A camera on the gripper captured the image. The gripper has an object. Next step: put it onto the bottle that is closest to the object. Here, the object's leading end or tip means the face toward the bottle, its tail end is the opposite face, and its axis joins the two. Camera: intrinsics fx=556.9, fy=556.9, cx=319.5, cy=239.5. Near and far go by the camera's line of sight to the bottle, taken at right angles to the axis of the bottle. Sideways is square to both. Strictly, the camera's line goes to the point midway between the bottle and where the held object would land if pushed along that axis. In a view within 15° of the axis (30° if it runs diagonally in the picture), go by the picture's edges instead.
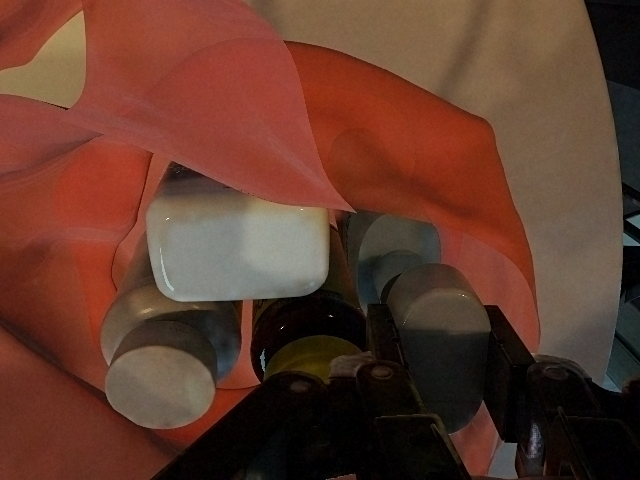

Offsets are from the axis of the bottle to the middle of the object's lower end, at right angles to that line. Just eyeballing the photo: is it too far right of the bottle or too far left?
It's too far right.
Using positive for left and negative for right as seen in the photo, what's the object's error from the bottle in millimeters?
-1 mm
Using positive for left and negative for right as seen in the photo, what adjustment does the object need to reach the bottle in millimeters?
+1 mm
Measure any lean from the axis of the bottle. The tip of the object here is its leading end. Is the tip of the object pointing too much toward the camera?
No
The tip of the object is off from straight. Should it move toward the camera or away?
toward
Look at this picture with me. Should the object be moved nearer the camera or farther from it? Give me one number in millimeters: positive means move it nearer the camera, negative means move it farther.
+11 mm
